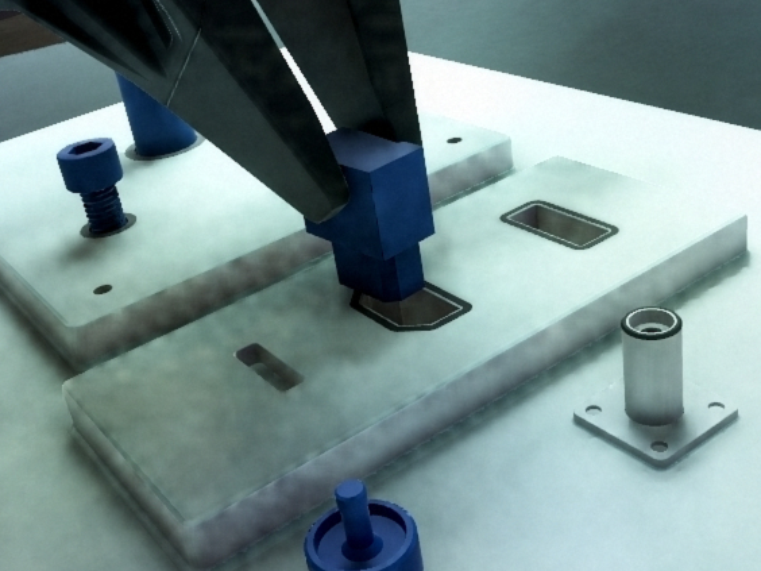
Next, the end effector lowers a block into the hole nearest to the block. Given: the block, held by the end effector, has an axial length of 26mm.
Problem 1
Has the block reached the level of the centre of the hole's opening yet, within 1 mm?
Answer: yes
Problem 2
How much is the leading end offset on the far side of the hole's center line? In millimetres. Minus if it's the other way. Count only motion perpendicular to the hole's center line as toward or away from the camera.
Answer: 7.6
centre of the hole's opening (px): (403,301)
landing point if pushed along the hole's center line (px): (378,284)
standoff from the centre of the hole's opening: 0.2 mm
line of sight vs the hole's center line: 60 deg
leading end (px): (378,283)
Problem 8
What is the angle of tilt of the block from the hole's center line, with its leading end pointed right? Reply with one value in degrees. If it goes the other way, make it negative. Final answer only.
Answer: 0
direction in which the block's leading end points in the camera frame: [0.15, 0.88, 0.45]
